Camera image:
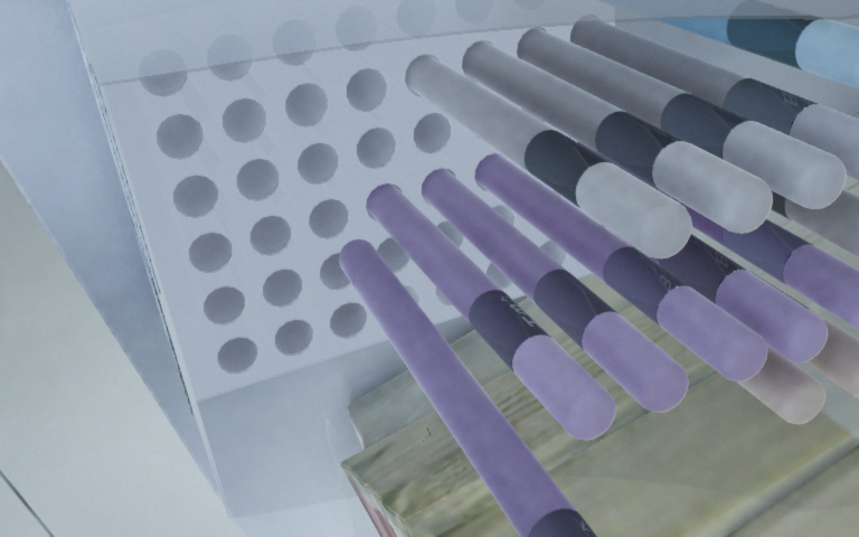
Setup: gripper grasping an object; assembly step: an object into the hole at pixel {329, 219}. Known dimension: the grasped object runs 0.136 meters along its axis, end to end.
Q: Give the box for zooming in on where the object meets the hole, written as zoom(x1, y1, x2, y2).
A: zoom(270, 160, 420, 310)
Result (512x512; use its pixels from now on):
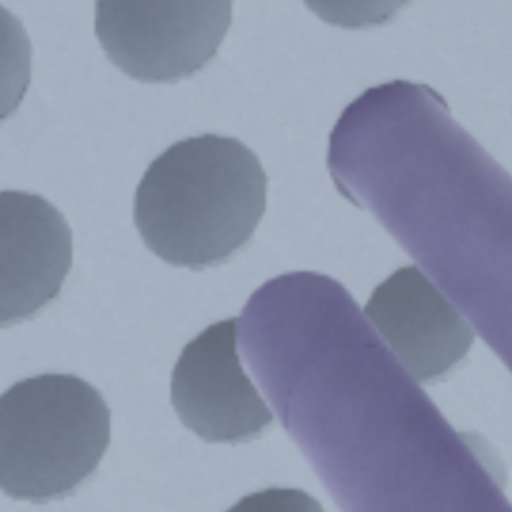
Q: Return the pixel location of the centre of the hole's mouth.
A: (203, 203)
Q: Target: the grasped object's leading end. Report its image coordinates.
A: (291, 323)
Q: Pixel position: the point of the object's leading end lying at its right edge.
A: (353, 313)
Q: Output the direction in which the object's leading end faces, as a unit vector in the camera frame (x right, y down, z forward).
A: [-0.35, -0.41, 0.84]
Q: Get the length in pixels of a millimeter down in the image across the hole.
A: 13.9
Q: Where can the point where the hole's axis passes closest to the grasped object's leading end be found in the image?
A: (241, 252)
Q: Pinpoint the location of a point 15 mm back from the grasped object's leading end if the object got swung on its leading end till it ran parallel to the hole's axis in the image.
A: (366, 418)
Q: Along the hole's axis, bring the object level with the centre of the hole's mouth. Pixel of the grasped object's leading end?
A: (251, 272)
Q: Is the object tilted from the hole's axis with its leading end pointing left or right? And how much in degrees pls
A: 1° right
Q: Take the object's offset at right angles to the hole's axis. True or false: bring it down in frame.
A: False
